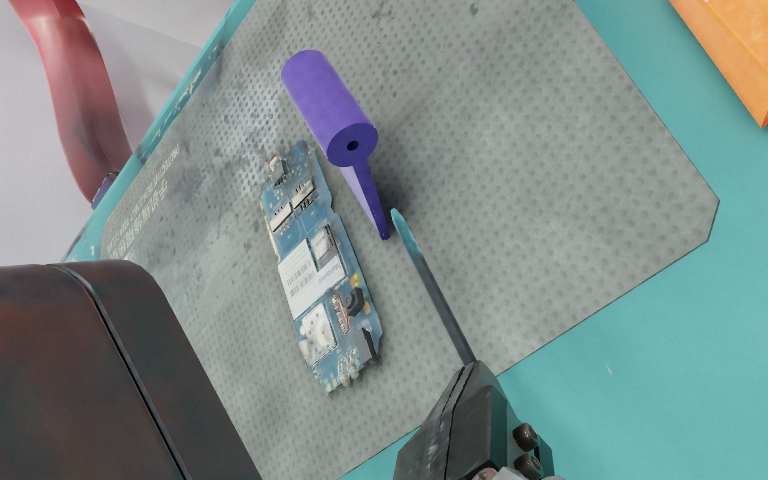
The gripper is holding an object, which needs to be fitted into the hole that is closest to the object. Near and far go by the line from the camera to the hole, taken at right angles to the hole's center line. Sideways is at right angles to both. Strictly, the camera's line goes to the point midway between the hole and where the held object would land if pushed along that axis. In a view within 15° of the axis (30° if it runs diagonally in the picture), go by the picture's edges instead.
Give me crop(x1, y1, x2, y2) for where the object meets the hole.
crop(290, 90, 470, 270)
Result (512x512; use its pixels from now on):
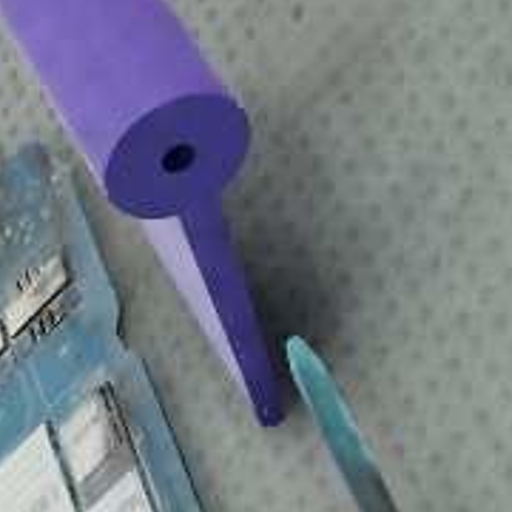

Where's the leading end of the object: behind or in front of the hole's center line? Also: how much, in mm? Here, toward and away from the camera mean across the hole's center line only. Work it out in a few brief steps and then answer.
Leading end at (293, 342), hole at (178, 158)
Gap along the axis ≈ 26.8 mm
Pushed straight in, it lands at (197, 192)
Its miss has a component of 38.2 px away from the viewer
Scale that way ≈ 5.47 px/mm
Offset = 38.2 / 5.47 = 7.0 mm
Answer: 7.0 mm behind

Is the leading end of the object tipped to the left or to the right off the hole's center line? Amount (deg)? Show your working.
Leading end at (293, 342)
20 mm back along its center line: (358, 470)
If it were straight, that would be at (374, 468)
The difference has a component of 14.6 px to the left
At about 9.19 px/mm, that's 14.6 / 9.19 = 1.6 mm
Its rear end leans asin(1.6 / 20) = 5° that way, so its leading end points to the right
Answer: 5° right

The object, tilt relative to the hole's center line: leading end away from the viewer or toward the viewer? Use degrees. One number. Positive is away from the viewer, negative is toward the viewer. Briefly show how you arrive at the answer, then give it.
If it were straight, the object would be seen about 55° from end-on
It's seen about 51° from end-on
Its rear end leans 55 - 51 = 4° toward the viewer, so its leading end points away from the viewer
Answer: 4
